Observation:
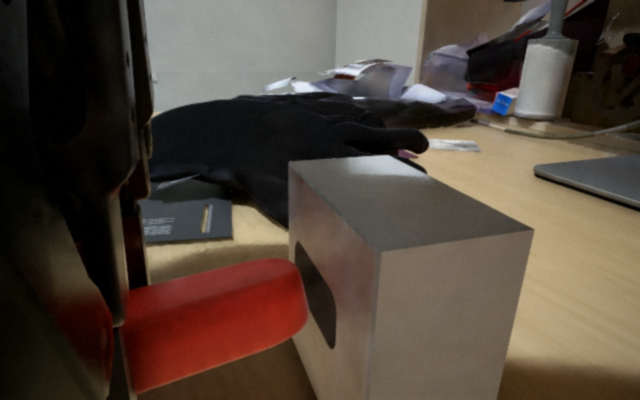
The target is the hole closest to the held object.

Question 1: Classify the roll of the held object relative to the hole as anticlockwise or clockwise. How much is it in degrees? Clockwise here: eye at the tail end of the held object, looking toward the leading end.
17° anticlockwise
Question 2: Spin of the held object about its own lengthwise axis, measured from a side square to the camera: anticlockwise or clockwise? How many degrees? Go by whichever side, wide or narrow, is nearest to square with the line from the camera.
18° clockwise
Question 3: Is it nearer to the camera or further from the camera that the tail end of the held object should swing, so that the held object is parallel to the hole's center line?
Nearer
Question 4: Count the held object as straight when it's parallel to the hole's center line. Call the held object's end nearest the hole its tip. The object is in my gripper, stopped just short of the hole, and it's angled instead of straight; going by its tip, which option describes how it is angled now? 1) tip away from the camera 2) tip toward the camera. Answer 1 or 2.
2
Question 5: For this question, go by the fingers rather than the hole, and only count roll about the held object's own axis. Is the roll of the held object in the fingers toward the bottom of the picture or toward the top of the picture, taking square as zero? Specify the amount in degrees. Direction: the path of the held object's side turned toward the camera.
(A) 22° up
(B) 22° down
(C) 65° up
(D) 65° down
A
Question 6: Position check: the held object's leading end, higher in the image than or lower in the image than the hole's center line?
Higher
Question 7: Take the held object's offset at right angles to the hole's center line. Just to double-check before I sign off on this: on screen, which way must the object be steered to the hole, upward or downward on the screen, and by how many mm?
Downward, 1.1 mm
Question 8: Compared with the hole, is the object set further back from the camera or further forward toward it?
Further forward
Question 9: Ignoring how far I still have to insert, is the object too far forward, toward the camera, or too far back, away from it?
It's too far forward.
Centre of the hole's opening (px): (312, 288)
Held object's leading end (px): (301, 286)
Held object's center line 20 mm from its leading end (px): (232, 306)
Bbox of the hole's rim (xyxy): [294, 241, 336, 349]
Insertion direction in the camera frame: [0.95, -0.09, 0.31]
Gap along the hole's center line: 4.0 mm
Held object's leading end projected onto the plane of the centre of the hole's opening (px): (315, 284)
